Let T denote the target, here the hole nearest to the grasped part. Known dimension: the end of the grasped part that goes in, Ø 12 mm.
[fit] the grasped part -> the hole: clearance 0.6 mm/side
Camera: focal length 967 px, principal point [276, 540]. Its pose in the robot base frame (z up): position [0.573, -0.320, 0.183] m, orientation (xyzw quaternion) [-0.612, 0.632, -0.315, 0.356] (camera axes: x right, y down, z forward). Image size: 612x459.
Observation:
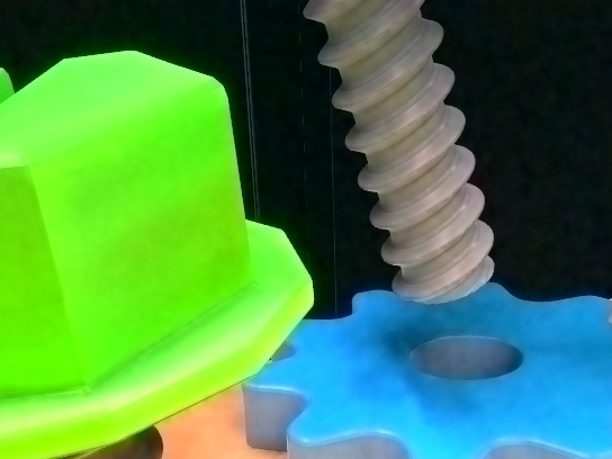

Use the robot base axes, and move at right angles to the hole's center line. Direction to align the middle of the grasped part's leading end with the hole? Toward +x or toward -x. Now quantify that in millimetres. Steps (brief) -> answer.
Move to the right ≈ 2.7 mm, along [-0.16, -0.99, 0.00]
Move further from the camera ≈ 7.4 mm, along [0.99, -0.16, 0.00]
x: 2.7 × -0.16 + 7.4 × 0.99 = 6.9 mm
Final answer: 6.9 mm +x
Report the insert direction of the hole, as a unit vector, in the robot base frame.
[0.00, 0.00, -1.00]
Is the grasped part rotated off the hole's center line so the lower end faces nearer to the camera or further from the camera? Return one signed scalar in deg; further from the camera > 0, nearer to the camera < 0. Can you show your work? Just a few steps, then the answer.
If it were straight, the grasped part would be seen about 71° from end-on
It's seen about 64° from end-on
Its rear end leans 71 - 64 = 7° nearer to the camera, so its lower end points further from the camera
Final answer: 7
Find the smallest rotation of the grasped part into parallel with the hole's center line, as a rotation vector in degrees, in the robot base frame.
[17, 5, 0]
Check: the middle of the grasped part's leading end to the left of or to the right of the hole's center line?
left
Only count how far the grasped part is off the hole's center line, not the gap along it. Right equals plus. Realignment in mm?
2.7 mm
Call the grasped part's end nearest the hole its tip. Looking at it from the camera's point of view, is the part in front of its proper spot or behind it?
front
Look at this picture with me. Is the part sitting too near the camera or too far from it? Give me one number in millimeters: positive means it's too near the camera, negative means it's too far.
+7.4 mm
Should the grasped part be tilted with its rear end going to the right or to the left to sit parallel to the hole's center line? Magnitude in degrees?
16° right
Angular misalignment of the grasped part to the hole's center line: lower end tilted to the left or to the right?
right
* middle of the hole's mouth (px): [465, 356]
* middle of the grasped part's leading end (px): [444, 284]
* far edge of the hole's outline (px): [466, 335]
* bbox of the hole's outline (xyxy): [409, 335, 522, 379]
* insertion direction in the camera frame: [0.06, 0.83, 0.55]
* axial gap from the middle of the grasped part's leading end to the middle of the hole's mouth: 11.3 mm
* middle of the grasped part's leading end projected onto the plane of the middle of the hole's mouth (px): [441, 382]
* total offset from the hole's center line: 7.9 mm
